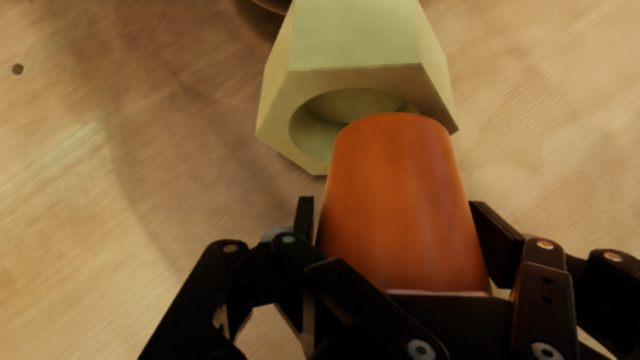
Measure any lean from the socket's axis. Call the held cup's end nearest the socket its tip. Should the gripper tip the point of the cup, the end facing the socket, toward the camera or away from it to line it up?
Away from it
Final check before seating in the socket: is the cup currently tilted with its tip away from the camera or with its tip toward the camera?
It is tilted with its tip 5.2° toward the camera.
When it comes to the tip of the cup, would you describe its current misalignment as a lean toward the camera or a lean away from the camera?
Toward
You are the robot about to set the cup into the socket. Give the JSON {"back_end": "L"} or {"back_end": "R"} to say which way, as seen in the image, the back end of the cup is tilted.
{"back_end": "L"}
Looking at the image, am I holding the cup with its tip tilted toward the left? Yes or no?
No
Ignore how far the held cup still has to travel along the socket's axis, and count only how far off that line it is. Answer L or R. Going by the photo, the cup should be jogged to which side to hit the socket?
L
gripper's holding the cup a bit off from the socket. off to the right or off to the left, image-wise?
to the right
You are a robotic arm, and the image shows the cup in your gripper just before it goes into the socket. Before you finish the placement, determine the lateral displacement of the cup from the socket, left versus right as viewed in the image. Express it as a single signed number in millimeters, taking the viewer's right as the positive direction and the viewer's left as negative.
+18 mm
